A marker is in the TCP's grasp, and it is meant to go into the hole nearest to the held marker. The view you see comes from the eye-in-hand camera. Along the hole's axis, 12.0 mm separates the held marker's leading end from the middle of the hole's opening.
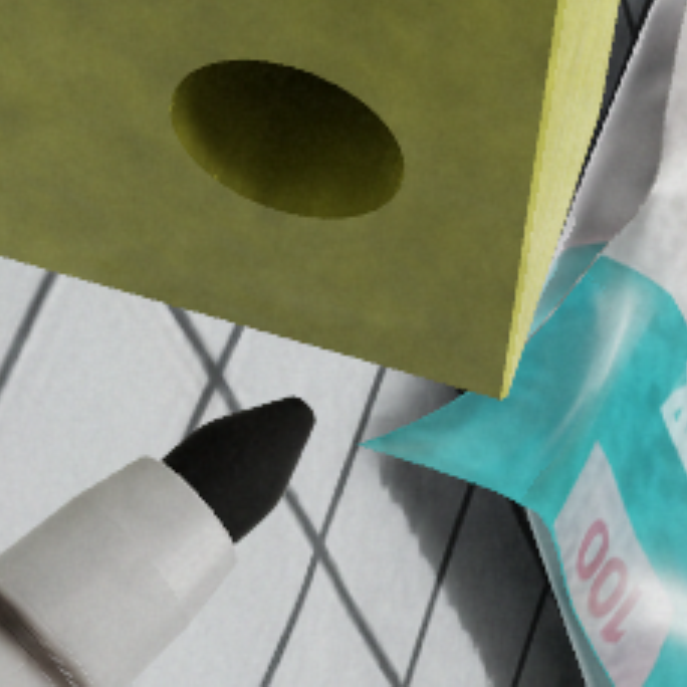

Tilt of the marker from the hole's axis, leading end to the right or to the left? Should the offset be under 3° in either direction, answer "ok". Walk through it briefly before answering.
Leading end at [306, 406]
10 mm back along its center line: [158, 536]
If it were straight, that would be at [240, 579]
The difference has a component of 91.8 px to the left
At about 21.28 px/mm, that's 91.8 / 21.28 = 4.3 mm
Its tail end leans asin(4.3 / 10) = 25° that way, so its leading end points to the right
Answer: right
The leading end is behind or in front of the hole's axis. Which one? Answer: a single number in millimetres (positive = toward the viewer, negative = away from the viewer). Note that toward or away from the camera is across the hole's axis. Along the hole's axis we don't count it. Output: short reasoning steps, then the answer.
Leading end at [306, 406], hole at [284, 141]
Gap along the axis ≈ 12.0 mm
Pushed straight in, it lands at [377, 220]
Its miss has a component of 40.1 px away from the viewer
Scale that way ≈ 10.97 px/mm
Offset = 40.1 / 10.97 = 3.7 mm
Answer: -3.7
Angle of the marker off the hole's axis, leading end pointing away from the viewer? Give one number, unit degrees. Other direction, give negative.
-11
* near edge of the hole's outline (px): [309, 72]
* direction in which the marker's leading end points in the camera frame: [0.76, -0.60, 0.23]
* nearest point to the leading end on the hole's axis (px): [207, 326]
